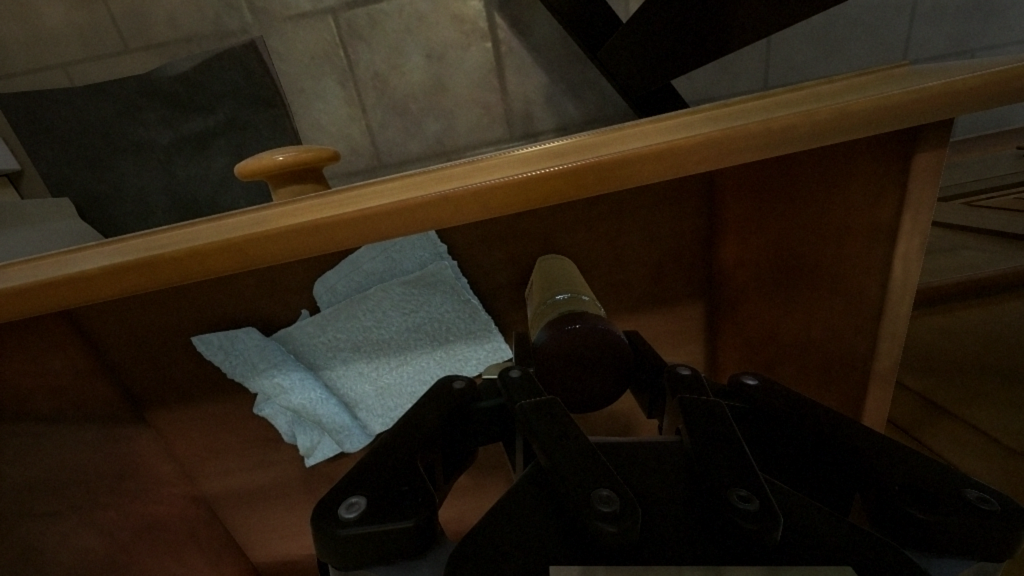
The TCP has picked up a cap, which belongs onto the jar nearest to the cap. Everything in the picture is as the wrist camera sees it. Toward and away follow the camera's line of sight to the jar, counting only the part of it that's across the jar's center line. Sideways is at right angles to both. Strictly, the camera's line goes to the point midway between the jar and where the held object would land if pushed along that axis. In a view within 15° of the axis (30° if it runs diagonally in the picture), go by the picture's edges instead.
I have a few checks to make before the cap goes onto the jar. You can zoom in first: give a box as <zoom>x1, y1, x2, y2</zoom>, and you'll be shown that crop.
<zoom>500, 260, 680, 440</zoom>
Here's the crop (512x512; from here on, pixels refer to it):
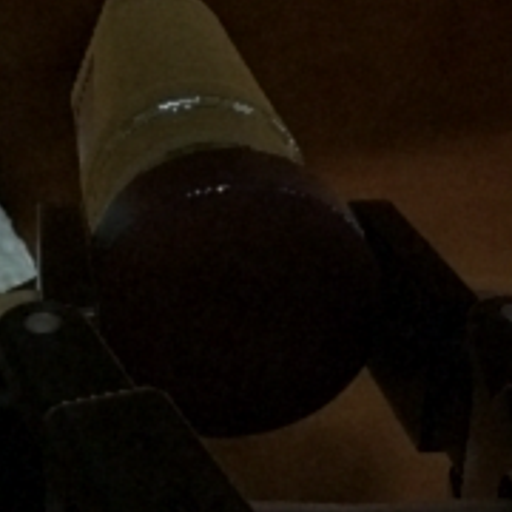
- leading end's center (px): (219, 274)
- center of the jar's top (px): (208, 229)
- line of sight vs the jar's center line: 31°
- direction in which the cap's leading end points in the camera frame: [-0.01, -0.37, 0.93]
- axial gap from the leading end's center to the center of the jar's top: 20.8 mm
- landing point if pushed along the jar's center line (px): (197, 210)
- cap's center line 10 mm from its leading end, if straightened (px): (232, 310)
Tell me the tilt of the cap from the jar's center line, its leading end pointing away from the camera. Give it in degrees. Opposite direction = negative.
-1
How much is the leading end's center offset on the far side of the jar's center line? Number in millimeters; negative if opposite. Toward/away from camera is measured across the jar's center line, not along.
-4.2
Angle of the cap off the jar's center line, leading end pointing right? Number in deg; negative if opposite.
1
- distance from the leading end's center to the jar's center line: 4.3 mm
